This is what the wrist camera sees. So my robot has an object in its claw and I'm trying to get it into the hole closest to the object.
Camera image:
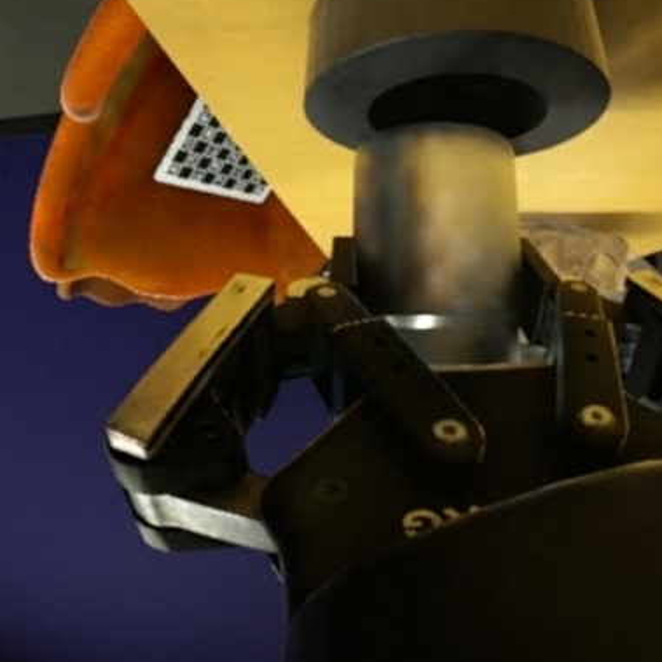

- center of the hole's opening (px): (458, 116)
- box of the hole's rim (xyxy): [366, 72, 548, 148]
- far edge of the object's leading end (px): (435, 160)
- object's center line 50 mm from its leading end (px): (436, 294)
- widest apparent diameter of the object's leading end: 146 px
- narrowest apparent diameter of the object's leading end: 41 px
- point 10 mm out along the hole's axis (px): (459, 147)
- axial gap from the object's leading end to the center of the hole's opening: 2.5 mm
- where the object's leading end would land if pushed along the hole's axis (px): (433, 135)
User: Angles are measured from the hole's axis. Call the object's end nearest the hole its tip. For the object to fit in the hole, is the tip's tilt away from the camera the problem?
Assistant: No
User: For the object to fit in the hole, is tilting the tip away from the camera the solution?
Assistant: Yes
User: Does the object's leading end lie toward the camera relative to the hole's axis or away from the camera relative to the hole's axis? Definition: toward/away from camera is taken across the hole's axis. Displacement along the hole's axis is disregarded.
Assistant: away
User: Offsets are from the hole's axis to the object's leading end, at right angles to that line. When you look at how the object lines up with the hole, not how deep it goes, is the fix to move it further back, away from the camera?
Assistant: No
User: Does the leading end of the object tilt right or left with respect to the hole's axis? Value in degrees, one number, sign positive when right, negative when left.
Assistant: 0
